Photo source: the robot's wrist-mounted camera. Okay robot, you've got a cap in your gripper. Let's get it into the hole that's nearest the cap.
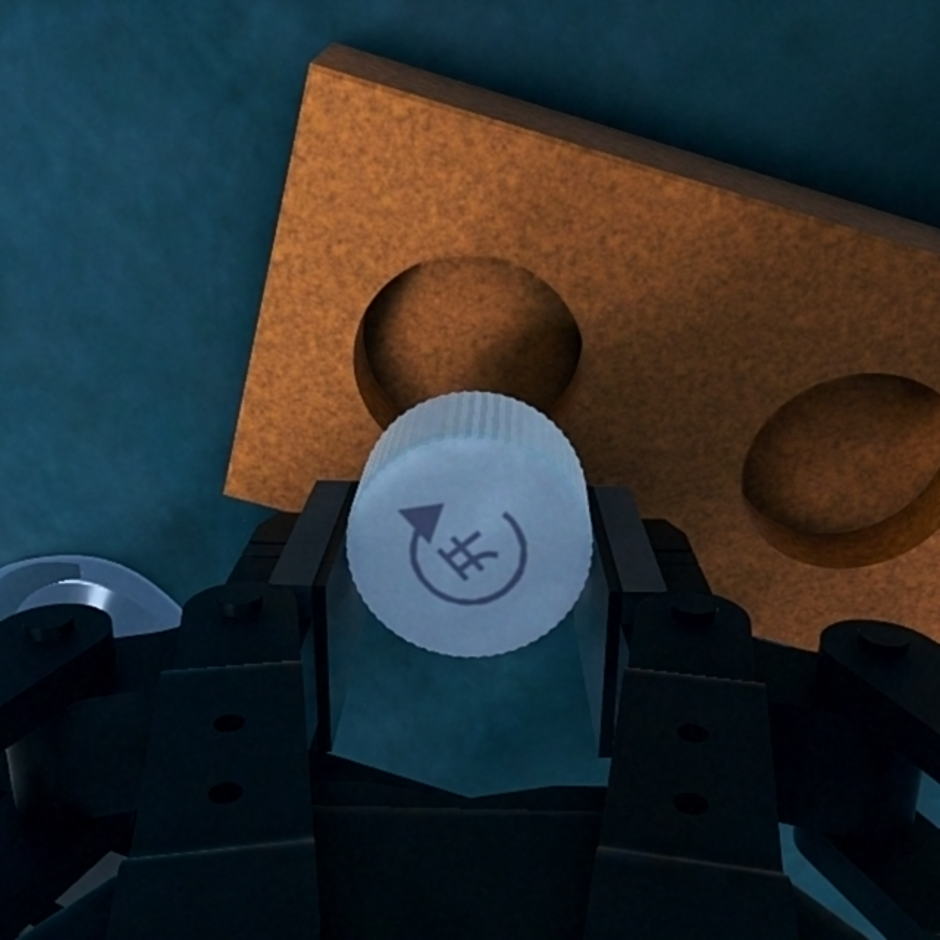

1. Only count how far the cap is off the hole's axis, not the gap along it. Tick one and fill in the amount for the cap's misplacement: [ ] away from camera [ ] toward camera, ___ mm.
Away from camera, 9.5 mm
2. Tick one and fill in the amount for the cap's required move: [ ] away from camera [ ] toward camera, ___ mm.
Toward camera, 9.5 mm
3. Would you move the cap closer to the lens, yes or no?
Yes
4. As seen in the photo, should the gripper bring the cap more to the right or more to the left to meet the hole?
It should bring it more to the left.
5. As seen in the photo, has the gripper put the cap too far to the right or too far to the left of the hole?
It has put it too far to the right.
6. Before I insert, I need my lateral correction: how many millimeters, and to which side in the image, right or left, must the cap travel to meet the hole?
3.0 mm, left
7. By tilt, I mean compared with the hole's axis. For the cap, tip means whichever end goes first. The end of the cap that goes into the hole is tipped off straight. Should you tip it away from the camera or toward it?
toward
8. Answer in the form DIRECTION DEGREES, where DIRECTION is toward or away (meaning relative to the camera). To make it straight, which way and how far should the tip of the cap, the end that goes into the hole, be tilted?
toward 9
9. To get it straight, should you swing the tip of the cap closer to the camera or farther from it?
closer
